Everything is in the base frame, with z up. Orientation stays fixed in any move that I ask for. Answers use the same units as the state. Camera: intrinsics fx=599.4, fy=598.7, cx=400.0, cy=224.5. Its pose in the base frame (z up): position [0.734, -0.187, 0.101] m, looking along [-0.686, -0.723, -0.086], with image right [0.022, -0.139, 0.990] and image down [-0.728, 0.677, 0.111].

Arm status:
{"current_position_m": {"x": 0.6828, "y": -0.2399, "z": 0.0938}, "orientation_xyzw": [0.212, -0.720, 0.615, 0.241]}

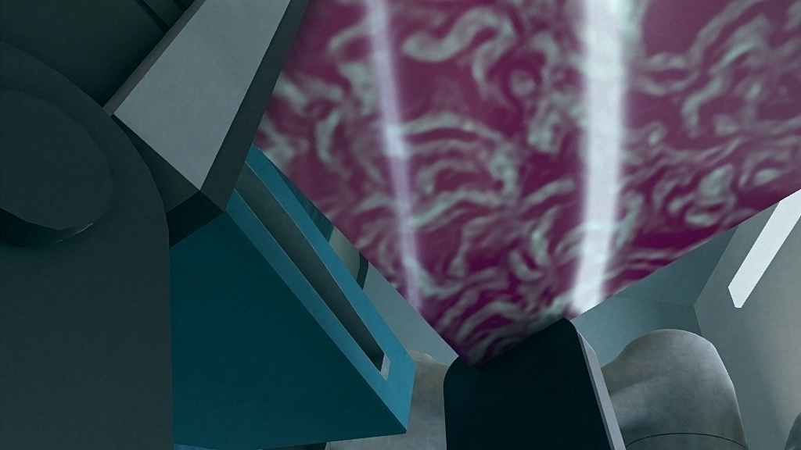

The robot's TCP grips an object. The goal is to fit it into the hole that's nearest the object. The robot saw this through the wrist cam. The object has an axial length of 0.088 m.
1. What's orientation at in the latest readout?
[0.212, -0.720, 0.615, 0.241]

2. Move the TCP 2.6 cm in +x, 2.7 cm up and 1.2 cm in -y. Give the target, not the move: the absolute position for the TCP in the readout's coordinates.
{"x": 0.7088, "y": -0.2519, "z": 0.1208}

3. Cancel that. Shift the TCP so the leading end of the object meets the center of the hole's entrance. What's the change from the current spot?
{"x": -0.0074, "y": -0.0085, "z": -0.0124}
